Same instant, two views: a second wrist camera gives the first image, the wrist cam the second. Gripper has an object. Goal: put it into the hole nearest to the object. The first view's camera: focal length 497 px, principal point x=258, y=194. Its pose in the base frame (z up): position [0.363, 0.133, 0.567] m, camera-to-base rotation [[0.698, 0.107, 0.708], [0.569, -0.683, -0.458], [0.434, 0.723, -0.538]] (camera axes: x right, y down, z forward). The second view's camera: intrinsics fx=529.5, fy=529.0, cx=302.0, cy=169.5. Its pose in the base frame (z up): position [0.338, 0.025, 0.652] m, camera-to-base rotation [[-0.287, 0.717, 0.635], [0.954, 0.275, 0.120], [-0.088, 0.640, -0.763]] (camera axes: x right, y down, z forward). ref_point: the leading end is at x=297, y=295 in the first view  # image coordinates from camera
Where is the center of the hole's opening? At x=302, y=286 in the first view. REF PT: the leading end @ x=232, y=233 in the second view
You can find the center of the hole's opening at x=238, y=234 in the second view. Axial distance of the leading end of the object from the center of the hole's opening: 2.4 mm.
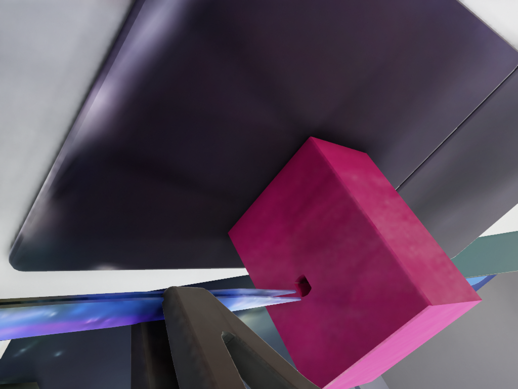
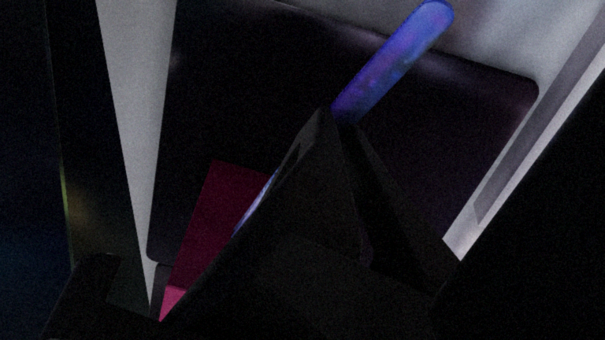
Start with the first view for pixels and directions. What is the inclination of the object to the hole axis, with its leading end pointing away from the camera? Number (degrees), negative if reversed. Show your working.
Leading end at x=297, y=295
50 mm back along its center line: x=229, y=301
If it were straight, that would be at x=191, y=301
The difference has a component of 32.6 px towards the camera
At about 2.2 px/mm, that's 32.6 / 2.2 = 14.8 mm
Its back end leans asin(14.8 / 50) = 17° that way, so its leading end points away from the camera
Answer: 17

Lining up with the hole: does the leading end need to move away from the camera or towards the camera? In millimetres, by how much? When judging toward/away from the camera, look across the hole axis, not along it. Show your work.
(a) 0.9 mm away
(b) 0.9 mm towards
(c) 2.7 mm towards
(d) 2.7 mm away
The first view: leading end at x=297, y=295, hole at x=302, y=286
The second view: leading end at x=232, y=233, hole at x=238, y=234
Let g be the gap along the axis, d the offset away from the first view's camera, and s the offset downward in the first view
s ≈ 3.2 mm
In the first view it looks 2.2 mm out along the axis: 0.63 g + 0.77 d - 0.01 s = 2.2
In the second view it looks -2.4 mm across the axis (right is positive): -0.86 d - 0.51 s = -2.4
Solving: g = 2.5 mm, d = 0.9 mm
Answer: b
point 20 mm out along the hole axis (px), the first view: x=266, y=287
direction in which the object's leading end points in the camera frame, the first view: [0.45, 0.14, 0.88]
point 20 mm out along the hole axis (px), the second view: x=248, y=203
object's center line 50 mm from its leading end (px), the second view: x=288, y=173
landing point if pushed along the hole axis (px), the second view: x=231, y=236
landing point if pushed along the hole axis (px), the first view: x=301, y=294
